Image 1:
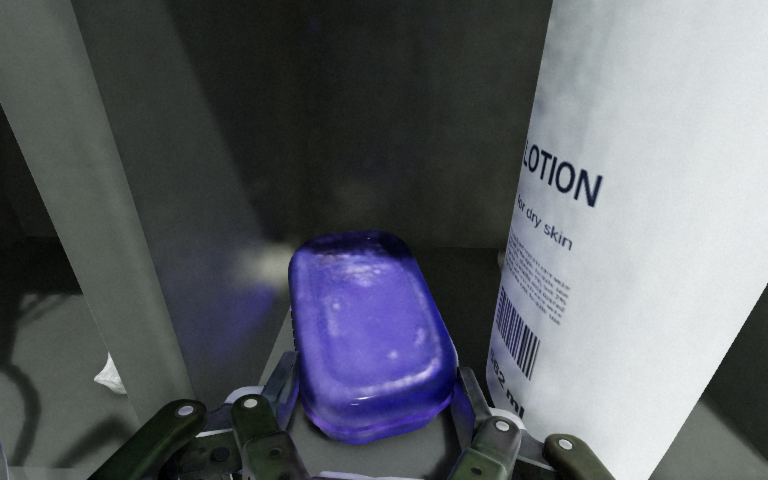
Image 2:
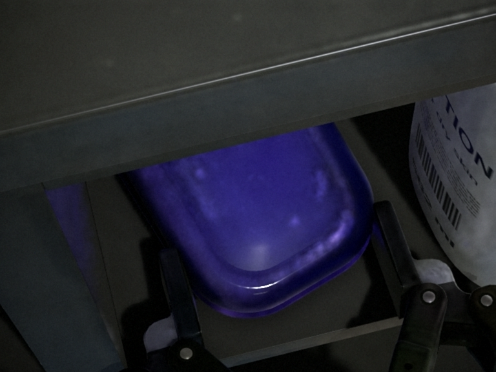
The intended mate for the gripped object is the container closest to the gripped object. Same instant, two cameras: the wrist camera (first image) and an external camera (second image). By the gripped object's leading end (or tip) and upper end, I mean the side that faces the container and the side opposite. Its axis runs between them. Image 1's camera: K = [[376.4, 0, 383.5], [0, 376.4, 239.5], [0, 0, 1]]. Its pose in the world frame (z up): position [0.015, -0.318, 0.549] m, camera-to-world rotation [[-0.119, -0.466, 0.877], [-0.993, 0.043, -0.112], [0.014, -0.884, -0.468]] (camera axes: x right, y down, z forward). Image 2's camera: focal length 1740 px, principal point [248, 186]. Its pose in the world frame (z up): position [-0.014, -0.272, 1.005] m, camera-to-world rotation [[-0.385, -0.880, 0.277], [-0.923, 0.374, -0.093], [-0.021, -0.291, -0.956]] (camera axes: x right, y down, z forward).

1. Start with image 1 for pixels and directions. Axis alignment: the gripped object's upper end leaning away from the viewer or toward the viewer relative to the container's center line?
Toward

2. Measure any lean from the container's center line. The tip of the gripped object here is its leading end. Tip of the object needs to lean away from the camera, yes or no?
No

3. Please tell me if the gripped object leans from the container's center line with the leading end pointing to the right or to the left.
Left

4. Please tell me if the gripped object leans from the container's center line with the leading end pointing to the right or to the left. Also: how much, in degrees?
Left, 3°

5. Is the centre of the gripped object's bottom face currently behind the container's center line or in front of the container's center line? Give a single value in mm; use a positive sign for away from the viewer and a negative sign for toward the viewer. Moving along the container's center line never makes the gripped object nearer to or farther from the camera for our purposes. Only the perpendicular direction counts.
-0.5

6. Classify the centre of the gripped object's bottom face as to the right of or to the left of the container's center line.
Right

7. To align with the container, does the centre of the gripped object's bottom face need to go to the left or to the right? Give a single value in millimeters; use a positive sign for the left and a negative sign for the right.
0.7

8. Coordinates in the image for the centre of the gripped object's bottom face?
[365, 311]

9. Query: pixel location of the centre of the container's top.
[364, 333]

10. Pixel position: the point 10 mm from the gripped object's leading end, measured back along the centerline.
[366, 299]

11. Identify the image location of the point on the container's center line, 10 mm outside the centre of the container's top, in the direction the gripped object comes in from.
[364, 319]

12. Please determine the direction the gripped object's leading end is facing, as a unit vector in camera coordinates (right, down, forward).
[-0.07, 0.73, 0.68]

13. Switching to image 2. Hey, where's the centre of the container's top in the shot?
[231, 163]

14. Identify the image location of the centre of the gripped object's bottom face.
[232, 151]

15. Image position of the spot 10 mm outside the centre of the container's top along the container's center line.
[230, 154]

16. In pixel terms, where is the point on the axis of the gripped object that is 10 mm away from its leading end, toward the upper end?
[235, 148]

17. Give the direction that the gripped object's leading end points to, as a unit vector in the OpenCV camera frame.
[-0.11, 0.06, 0.99]

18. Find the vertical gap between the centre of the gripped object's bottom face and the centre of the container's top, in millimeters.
15.1 mm

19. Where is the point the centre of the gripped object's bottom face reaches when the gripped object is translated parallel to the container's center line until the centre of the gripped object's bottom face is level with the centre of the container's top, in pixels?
[233, 164]

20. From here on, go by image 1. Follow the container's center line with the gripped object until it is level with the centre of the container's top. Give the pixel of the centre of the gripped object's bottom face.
[365, 334]
